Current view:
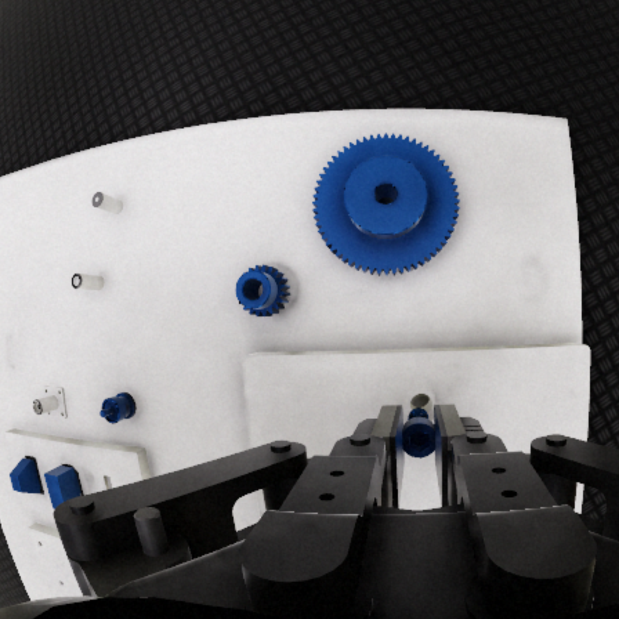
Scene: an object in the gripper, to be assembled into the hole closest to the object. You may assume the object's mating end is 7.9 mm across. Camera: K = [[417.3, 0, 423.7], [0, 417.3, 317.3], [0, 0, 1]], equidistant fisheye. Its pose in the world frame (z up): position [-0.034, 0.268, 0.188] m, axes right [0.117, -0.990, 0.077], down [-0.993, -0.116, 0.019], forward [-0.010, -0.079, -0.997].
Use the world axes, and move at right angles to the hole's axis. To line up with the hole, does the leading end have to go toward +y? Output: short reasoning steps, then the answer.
Move to the right ≈ 1.8 mm, along [0.12, -0.99, 0.00]
Move toward the bottom of the picture ≈ -3.0 mm, along [-0.99, -0.12, 0.00]
y: 1.8 × -0.99 + -3.0 × -0.12 = -1.4 mm
Final answer: no

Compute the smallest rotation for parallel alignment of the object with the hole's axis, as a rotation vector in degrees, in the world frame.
[3, 2, 0]

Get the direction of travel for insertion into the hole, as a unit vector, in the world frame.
[0.00, 0.00, -1.00]

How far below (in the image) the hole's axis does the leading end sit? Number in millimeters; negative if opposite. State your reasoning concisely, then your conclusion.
Leading end at (418, 417), hole at (421, 404)
Gap along the axis ≈ 8.9 mm
Pushed straight in, it lands at (417, 411)
Its miss has a component of 7.0 px toward the bottom of the picture
Scale that way ≈ 2.35 px/mm
Offset = 7.0 / 2.35 = 3.0 mm
Final answer: +3.0

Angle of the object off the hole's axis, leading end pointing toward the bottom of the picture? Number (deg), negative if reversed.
-2
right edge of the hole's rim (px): (432, 404)
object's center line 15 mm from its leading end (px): (418, 429)
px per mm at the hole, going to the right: 2.4
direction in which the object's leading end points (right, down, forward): [-0.02, -0.05, 1.00]
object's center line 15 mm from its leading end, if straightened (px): (421, 427)
